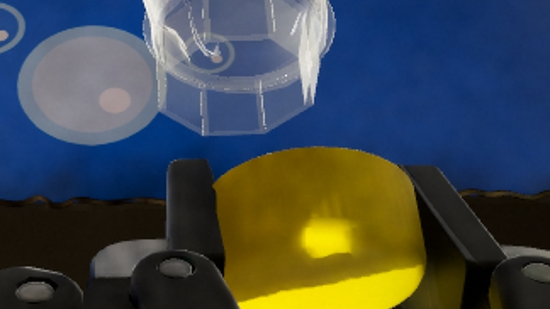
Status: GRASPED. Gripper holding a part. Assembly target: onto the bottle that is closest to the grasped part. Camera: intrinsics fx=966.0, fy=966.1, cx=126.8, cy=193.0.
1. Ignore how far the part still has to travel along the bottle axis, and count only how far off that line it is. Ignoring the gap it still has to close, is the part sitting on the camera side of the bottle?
No
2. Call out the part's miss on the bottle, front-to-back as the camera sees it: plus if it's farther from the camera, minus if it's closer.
+4.3 mm
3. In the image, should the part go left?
Yes
